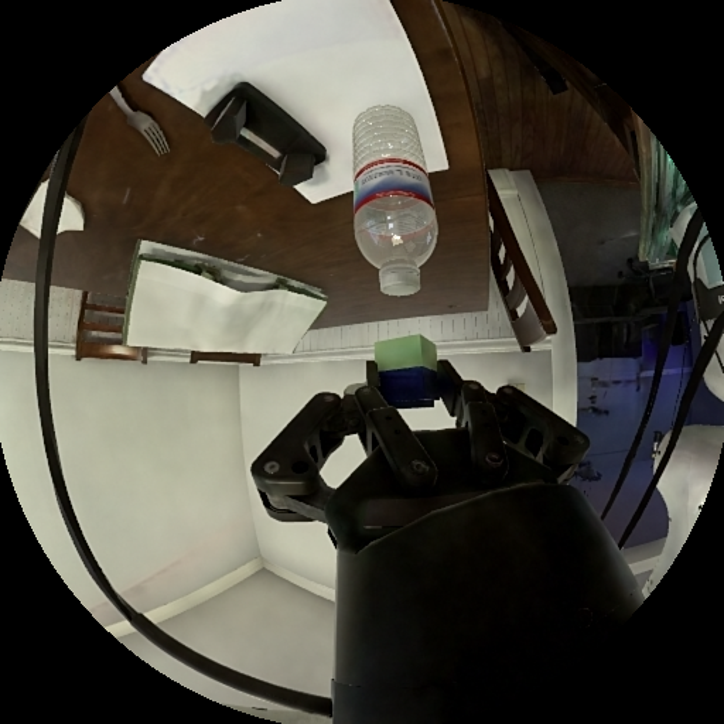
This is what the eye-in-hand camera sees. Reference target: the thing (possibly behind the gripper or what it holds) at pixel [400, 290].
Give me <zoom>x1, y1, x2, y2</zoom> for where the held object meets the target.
<zoom>310, 230, 490, 410</zoom>
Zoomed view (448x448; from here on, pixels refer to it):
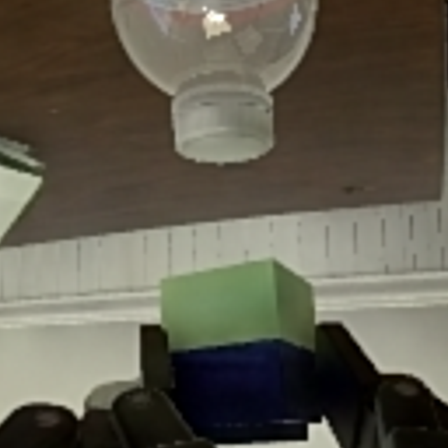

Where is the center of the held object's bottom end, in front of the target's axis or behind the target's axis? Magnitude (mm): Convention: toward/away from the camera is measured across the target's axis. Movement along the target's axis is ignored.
Unclear from this view: somewhere between 4 mm in front and 9 mm behind. I'd look again from closer, or from another side.

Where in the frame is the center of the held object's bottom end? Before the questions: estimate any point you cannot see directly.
(239, 281)

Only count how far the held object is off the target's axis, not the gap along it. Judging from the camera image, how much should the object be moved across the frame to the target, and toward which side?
2 mm toward the left

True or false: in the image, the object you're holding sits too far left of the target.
False

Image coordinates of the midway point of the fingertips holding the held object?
(239, 353)

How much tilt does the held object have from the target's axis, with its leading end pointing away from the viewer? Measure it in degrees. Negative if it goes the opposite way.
7.2

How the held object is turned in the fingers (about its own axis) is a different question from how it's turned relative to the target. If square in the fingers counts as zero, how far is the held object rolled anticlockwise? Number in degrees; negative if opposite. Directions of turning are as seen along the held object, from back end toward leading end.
33.1

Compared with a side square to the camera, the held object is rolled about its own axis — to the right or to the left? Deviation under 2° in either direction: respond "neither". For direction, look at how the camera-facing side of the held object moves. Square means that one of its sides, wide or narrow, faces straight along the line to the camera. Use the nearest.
left

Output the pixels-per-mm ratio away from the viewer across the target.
1.2

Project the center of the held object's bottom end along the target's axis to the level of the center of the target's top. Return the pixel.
(232, 148)

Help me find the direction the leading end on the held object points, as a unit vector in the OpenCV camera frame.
[-0.03, -0.98, 0.19]

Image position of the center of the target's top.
(225, 149)

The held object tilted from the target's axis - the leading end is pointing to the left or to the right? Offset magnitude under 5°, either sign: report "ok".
ok

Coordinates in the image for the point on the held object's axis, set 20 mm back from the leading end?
(243, 355)
